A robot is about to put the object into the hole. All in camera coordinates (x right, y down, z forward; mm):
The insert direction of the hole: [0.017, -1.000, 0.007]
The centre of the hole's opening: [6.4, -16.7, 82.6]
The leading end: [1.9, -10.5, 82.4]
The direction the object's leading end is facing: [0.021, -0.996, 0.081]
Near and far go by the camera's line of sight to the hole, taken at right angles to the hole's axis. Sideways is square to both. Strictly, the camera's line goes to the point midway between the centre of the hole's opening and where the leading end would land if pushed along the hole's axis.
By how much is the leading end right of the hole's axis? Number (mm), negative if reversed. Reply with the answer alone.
-4.4

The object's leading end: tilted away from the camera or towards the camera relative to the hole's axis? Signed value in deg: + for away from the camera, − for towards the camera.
4

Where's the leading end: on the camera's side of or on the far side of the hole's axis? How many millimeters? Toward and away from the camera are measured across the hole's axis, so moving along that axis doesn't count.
0.4 mm to the camera's side
